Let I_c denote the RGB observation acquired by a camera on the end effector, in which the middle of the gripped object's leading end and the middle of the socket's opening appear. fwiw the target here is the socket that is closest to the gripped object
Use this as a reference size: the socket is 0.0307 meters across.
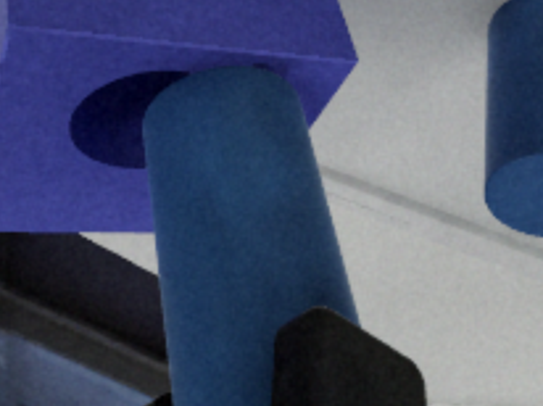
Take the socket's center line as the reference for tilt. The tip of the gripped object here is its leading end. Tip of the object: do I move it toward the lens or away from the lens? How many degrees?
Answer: Toward the lens, 3°
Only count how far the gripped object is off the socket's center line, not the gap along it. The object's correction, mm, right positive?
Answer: -12 mm
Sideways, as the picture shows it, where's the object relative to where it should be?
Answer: Too far right
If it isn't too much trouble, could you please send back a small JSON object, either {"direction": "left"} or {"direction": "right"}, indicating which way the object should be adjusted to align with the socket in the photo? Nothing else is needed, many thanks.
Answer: {"direction": "left"}
